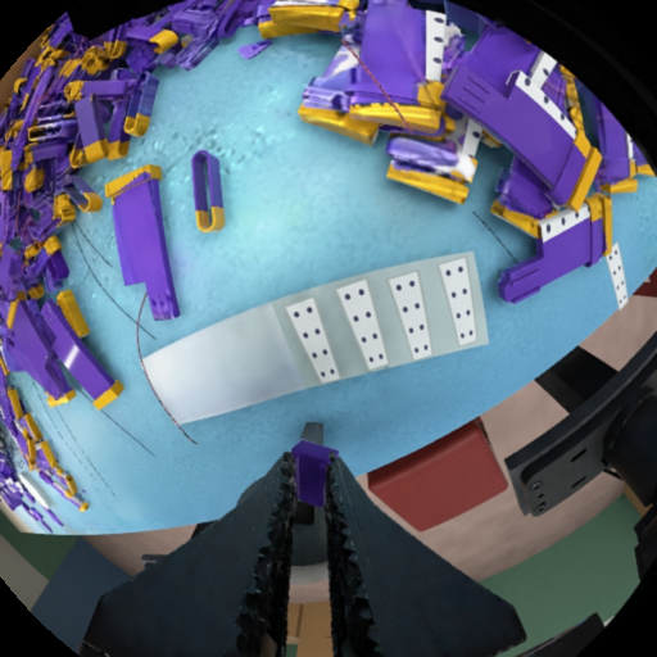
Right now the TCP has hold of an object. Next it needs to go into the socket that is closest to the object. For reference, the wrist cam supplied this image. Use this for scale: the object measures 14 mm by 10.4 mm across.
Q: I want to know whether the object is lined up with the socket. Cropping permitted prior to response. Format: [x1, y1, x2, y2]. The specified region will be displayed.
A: [230, 410, 360, 540]
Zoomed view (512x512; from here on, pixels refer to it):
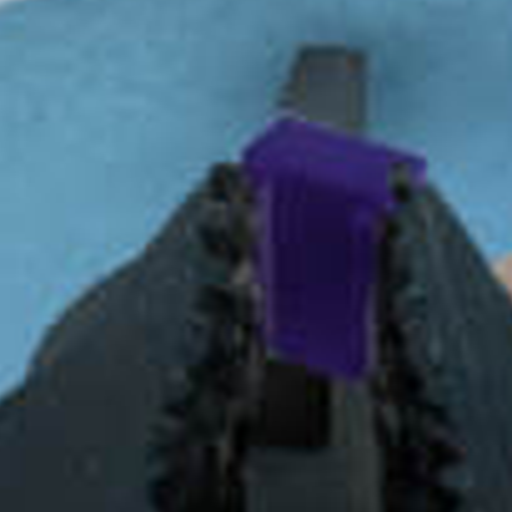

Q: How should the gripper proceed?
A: Swing the object's rear end 5 deg toward the camera, pivoting on its leading end. Turn it 21 deg counterclockwise, as seen from its rear end. Shift the object 6.6 mm left and 2.6 mm away from the camera. Then guide it straight in.

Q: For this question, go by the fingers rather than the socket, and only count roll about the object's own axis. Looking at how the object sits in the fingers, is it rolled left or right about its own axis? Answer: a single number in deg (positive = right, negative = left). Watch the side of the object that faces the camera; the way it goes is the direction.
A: -27

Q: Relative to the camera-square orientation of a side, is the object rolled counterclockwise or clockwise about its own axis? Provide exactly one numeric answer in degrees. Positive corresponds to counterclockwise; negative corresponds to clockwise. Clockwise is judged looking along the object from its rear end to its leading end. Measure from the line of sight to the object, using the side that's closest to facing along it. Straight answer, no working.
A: -27
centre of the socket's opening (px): (264, 401)
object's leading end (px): (330, 349)
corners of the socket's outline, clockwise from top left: (203, 350), (343, 367), (331, 453), (181, 434)
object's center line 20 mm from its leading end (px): (333, 190)
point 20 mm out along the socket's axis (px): (257, 280)
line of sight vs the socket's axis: 34 deg
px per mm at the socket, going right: 9.8
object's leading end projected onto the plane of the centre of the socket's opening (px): (330, 421)
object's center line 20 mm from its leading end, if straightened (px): (332, 205)
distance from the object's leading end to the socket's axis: 7.1 mm
